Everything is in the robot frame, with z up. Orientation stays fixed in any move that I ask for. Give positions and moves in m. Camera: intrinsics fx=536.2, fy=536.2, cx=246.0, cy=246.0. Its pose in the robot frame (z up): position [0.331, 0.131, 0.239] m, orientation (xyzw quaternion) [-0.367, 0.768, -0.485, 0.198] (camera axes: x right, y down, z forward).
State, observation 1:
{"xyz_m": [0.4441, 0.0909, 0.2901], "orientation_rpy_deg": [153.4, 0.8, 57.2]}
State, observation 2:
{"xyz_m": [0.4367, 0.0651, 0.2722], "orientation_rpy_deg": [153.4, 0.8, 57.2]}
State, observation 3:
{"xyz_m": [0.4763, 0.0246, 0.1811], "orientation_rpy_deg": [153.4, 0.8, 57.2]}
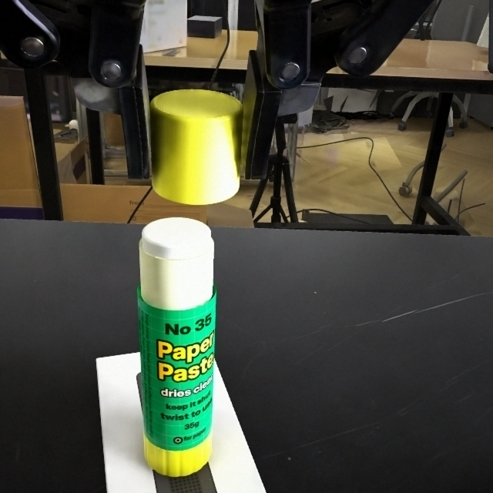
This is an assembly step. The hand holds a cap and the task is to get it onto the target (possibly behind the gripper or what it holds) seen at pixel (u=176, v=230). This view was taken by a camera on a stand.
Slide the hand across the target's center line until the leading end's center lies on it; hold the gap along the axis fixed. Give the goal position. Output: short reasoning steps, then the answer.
Now at [0.4763, 0.0246, 0.1811]
Move by [0.0025, 0.0065, 0.0000]
x: 0.4763 + 0.0025 = 0.4788
y: 0.0246 + 0.0065 = 0.0311
z: 0.1811 + 0.0000 = 0.1811
Answer: [0.4788, 0.0311, 0.1811]
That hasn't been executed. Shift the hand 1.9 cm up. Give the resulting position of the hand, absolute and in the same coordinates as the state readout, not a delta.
[0.4763, 0.0246, 0.2001]
